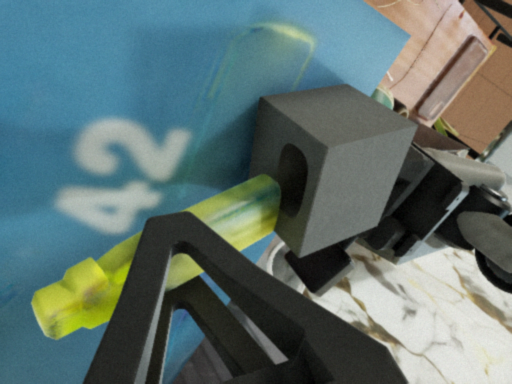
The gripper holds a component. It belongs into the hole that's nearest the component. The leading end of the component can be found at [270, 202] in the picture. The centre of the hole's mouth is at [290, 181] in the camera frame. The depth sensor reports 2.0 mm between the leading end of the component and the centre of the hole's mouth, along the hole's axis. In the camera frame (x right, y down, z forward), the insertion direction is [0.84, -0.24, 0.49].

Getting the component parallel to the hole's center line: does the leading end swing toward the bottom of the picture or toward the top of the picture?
Down
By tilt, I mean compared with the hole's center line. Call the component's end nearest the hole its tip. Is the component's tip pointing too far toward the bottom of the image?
No
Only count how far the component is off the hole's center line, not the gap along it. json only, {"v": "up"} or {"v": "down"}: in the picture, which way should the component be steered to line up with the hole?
{"v": "up"}
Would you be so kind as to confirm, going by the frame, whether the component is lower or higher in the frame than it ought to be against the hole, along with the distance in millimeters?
Lower, 5.4 mm
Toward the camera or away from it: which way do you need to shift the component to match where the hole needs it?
Toward
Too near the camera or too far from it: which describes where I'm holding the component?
Too far from it.
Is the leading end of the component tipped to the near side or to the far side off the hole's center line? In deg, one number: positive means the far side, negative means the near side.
8
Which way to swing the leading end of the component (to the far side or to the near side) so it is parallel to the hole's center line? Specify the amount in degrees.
8° to the near side
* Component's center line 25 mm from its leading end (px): [223, 225]
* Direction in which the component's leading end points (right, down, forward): [0.72, -0.34, 0.60]
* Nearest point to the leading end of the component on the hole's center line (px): [285, 183]
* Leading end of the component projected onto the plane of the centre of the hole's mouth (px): [274, 200]
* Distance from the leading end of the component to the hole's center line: 15.8 mm
